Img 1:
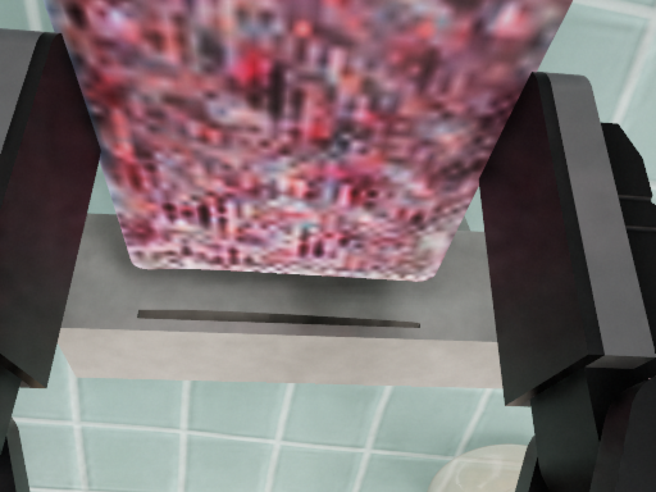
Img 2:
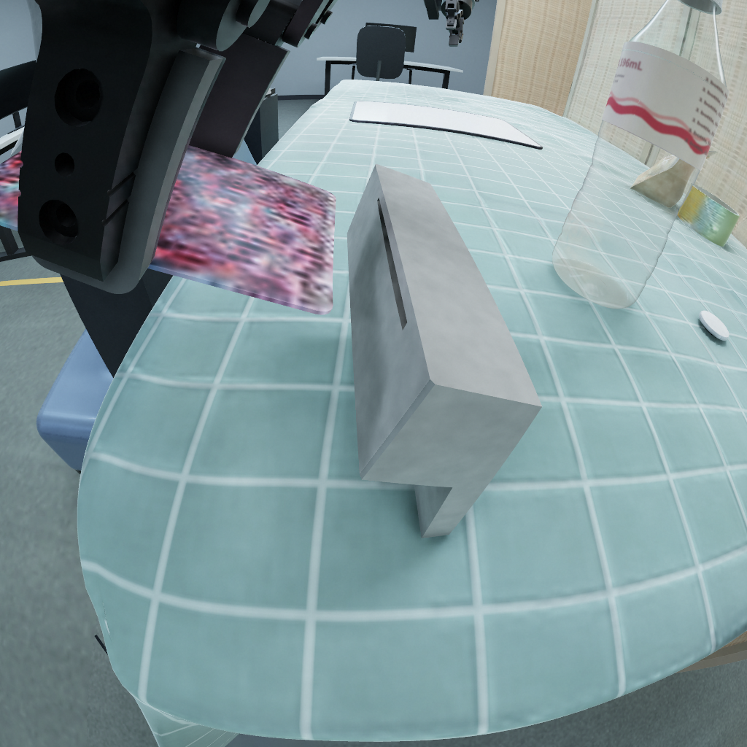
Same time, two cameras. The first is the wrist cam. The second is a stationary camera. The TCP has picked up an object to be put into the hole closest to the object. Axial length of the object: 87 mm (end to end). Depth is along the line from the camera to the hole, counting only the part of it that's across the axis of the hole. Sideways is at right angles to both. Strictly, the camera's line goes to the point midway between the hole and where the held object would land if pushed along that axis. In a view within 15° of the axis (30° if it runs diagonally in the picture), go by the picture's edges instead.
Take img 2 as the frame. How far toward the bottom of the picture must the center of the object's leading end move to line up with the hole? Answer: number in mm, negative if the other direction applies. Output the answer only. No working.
-2
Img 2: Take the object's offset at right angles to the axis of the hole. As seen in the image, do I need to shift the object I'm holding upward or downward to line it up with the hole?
upward
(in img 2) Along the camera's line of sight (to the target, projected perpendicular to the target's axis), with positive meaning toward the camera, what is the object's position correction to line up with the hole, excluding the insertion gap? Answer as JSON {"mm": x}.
{"mm": 2}
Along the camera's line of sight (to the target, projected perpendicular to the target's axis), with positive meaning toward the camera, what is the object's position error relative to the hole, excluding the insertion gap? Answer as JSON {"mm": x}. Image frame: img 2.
{"mm": -2}
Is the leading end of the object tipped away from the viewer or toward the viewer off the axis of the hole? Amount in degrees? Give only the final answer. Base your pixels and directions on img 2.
away, 2 degrees
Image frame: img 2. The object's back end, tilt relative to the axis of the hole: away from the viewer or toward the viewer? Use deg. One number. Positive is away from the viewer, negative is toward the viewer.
-2
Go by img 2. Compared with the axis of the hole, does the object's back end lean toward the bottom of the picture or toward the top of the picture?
up
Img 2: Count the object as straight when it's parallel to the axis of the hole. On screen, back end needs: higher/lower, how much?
Lower, 5°
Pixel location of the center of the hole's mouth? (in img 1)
[281, 318]
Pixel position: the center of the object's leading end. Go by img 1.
[285, 272]
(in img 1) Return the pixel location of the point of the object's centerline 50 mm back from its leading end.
[300, 69]
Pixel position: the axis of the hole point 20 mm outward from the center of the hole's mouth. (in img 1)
[284, 260]
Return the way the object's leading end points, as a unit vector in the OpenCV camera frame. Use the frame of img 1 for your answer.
[-0.09, 0.54, 0.84]
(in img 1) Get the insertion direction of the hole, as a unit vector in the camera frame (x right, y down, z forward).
[-0.09, 0.61, 0.78]
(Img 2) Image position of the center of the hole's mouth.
[387, 246]
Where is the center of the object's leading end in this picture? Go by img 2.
[333, 241]
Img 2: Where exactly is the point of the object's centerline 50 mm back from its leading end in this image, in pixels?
[131, 178]
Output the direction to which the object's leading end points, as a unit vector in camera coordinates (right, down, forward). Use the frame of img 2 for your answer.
[0.89, 0.26, 0.38]
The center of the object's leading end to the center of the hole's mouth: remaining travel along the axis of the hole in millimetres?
12 mm
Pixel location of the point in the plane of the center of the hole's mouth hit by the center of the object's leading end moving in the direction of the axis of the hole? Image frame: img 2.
[382, 255]
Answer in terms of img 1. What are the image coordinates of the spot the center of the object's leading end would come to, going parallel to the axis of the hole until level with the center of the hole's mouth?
[284, 306]
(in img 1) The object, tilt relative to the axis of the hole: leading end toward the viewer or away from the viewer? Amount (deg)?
away, 5 degrees
